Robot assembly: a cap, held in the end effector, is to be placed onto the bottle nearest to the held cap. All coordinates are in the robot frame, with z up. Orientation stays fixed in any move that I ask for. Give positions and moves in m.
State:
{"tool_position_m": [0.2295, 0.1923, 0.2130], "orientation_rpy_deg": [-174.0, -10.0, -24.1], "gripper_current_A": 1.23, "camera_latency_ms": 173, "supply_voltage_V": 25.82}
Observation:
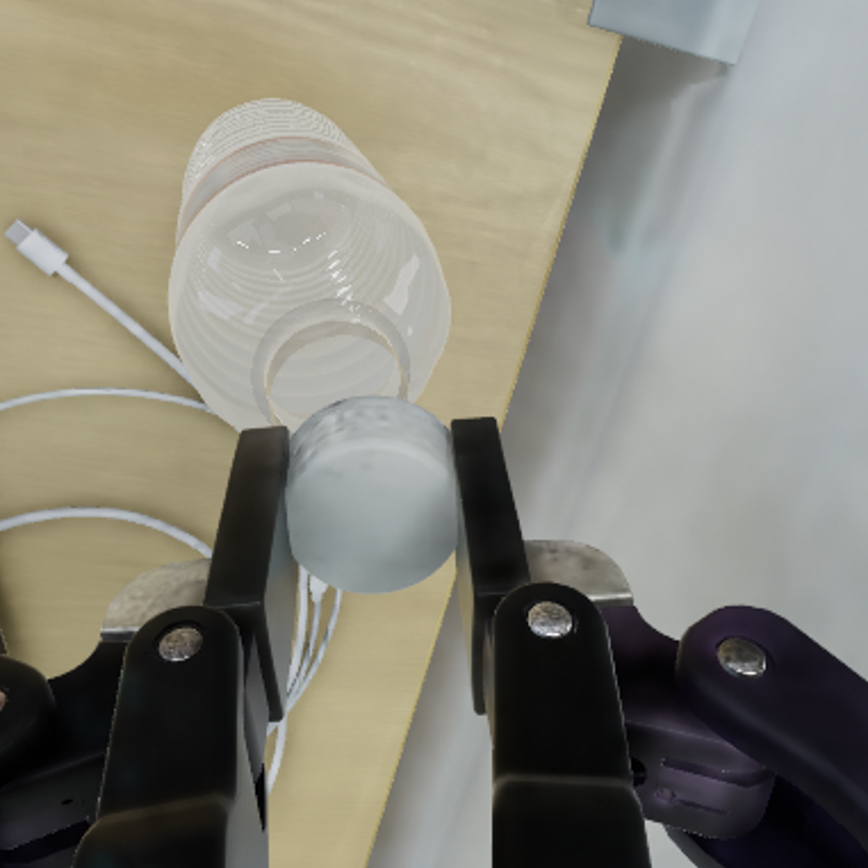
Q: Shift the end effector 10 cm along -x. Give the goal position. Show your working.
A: Now at [0.2295, 0.1923, 0.2130]
Move by [-0.1000, 0.0000, 0.0000]
x: 0.2295 - 0.1000 = 0.1295
y: 0.1923 + 0.0000 = 0.1923
z: 0.2130 + 0.0000 = 0.2130
Answer: [0.1295, 0.1923, 0.2130]
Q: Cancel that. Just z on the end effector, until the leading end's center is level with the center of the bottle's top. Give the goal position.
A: [0.2295, 0.1923, 0.1813]
